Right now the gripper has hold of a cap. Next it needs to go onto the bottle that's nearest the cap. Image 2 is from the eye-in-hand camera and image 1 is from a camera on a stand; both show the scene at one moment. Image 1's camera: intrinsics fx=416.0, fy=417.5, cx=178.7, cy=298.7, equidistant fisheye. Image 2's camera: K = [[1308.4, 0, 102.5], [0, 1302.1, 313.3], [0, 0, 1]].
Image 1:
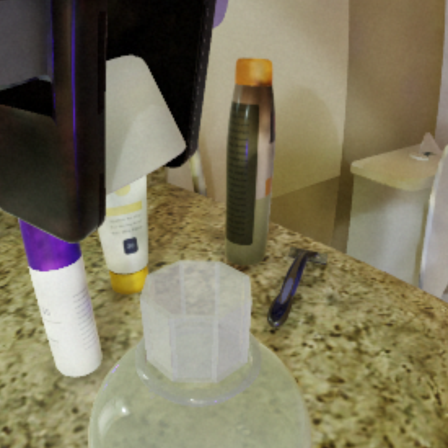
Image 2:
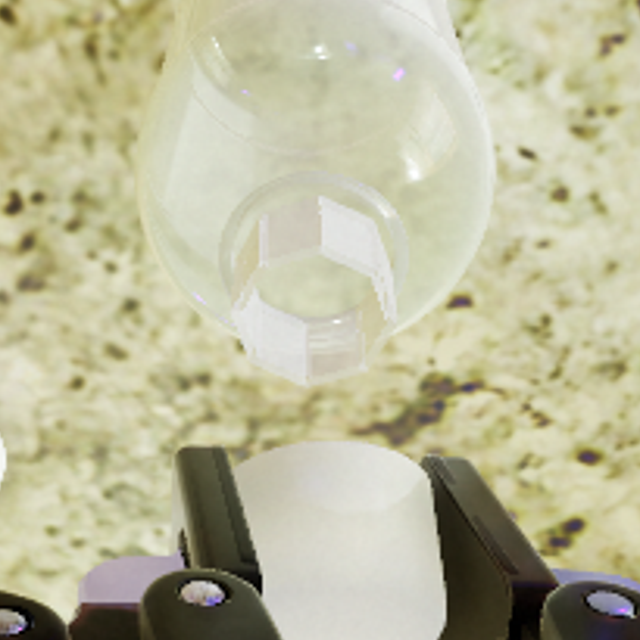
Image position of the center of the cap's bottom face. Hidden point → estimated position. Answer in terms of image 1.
[117, 178]

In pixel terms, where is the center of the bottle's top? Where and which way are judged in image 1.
[196, 286]

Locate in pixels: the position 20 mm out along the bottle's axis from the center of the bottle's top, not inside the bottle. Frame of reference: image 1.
[193, 188]

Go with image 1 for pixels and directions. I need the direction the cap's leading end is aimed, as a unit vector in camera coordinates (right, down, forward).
[0.40, 0.80, 0.44]

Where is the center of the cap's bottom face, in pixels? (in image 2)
[321, 498]

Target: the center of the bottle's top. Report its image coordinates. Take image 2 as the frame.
[313, 318]

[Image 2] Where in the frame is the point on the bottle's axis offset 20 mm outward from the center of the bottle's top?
[316, 398]

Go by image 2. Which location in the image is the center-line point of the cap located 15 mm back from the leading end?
[331, 605]

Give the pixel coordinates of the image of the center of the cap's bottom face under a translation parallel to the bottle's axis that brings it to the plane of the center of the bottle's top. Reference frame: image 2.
[319, 407]

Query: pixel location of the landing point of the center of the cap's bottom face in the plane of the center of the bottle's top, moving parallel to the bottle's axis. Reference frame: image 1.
[128, 276]

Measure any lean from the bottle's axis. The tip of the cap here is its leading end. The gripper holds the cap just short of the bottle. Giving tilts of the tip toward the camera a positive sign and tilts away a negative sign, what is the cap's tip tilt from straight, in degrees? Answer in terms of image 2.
+22°

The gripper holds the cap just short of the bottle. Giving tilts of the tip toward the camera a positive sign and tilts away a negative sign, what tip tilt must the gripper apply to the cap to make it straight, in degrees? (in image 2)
-22°

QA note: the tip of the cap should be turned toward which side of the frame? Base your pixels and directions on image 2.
Right

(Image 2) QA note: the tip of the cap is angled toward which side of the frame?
Left

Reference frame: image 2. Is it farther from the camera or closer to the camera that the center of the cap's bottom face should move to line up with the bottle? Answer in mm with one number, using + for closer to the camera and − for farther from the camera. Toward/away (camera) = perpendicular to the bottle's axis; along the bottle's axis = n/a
15

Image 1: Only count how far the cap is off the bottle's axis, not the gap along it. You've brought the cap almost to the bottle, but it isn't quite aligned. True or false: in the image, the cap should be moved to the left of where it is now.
False

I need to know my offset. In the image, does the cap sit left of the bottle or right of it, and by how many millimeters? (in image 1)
Left of it, 13 mm
